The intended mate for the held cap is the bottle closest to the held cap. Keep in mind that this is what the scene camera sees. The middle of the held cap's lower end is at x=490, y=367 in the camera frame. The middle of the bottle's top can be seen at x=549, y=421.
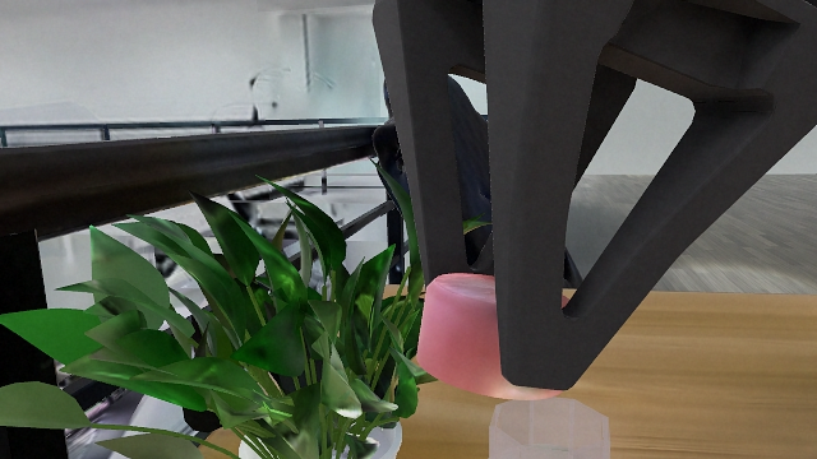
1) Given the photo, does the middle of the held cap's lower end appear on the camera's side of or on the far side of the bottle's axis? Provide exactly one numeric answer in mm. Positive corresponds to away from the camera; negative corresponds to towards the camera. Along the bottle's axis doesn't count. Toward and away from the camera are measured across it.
-5

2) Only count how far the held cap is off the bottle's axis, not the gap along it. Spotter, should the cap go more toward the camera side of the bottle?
No

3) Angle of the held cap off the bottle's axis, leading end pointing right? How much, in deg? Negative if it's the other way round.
-9.0

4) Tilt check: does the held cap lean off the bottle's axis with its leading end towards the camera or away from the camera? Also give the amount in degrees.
towards, 4.9°
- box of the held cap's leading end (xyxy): [416, 341, 566, 400]
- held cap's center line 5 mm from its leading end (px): x=494, y=345
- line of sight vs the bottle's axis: 62.0°
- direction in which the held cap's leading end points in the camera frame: [-0.15, 0.98, 0.13]

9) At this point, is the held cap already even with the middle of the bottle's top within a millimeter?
no
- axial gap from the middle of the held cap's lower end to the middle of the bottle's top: 14 mm
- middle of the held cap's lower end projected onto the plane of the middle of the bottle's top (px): x=490, y=428
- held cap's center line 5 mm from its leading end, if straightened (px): x=490, y=345
